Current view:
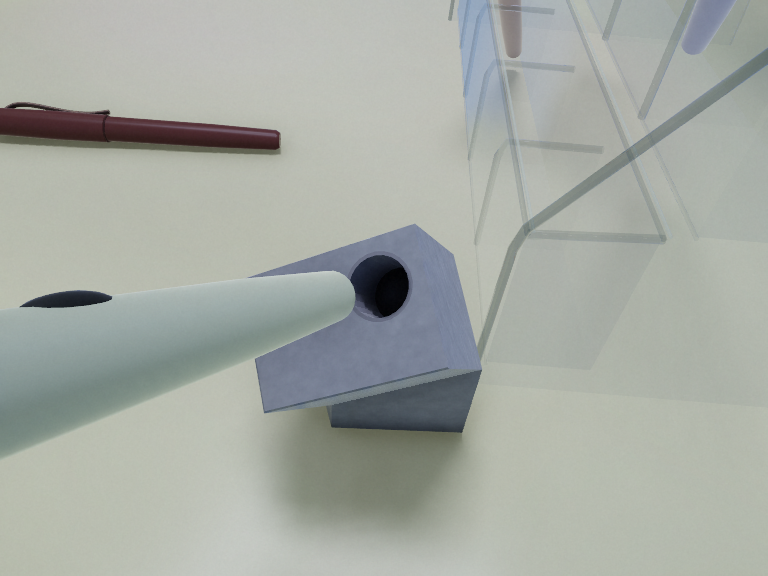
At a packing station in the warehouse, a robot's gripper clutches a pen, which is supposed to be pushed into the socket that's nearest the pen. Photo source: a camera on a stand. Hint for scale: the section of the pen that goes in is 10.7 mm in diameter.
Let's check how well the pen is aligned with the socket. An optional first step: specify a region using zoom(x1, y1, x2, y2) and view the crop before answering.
zoom(200, 170, 480, 450)
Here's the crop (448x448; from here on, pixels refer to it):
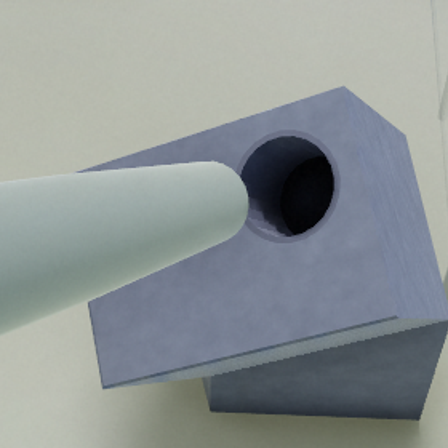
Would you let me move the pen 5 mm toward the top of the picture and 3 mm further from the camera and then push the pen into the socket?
Not yet. Tilt the pen's tail end 11.5 degrees toward the top of the picture and 5.4 degrees further from the camera, pivoting on its leading end. Then make that move, and guide it straight in.
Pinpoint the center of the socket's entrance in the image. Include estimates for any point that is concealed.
(285, 186)
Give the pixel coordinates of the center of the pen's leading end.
(216, 200)
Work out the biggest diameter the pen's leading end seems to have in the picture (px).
76 px
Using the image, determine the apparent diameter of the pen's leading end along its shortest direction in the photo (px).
70 px
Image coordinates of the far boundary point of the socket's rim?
(241, 171)
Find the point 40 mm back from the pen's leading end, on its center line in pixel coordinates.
(29, 248)
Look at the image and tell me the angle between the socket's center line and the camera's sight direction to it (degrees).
21.9 degrees
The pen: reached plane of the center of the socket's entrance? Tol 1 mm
No
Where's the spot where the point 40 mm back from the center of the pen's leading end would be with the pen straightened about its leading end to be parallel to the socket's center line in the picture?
(18, 143)
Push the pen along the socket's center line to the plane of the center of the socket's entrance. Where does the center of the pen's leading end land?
(292, 222)
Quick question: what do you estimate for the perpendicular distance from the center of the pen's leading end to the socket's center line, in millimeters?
6 mm
